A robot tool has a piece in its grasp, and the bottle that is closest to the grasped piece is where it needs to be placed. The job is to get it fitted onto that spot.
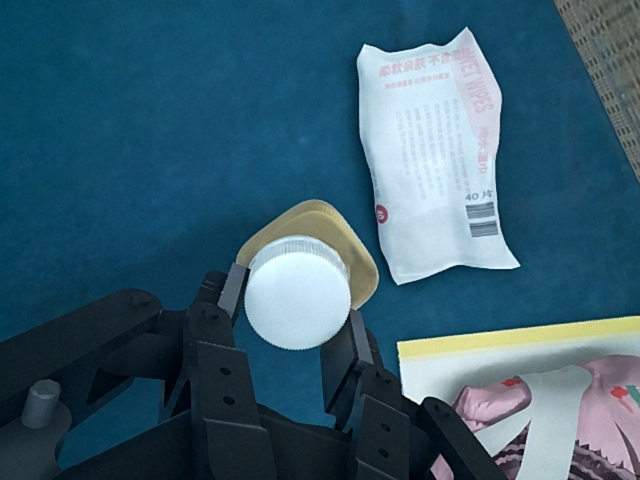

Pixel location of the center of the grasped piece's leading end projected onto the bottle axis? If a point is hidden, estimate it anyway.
(311, 280)

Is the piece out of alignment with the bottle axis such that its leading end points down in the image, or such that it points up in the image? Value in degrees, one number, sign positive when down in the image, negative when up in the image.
-15.6

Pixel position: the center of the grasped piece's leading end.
(296, 284)

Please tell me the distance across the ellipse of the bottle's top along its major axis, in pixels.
81 px

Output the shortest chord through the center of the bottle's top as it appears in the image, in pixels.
80 px

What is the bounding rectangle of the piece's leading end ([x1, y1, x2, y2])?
[246, 235, 347, 329]

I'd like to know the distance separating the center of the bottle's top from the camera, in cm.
19.6 cm

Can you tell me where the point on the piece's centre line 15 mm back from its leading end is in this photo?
(297, 299)

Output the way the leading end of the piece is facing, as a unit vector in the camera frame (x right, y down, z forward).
[-0.06, -0.28, 0.96]

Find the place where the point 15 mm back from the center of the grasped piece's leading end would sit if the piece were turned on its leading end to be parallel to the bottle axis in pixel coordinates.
(296, 288)

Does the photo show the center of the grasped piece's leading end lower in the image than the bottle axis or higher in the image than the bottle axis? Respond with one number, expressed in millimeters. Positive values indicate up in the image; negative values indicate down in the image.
-1.4

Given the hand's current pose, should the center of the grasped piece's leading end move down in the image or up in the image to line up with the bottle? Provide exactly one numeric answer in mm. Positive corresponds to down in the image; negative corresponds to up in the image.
-1.4

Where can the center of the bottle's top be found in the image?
(310, 277)
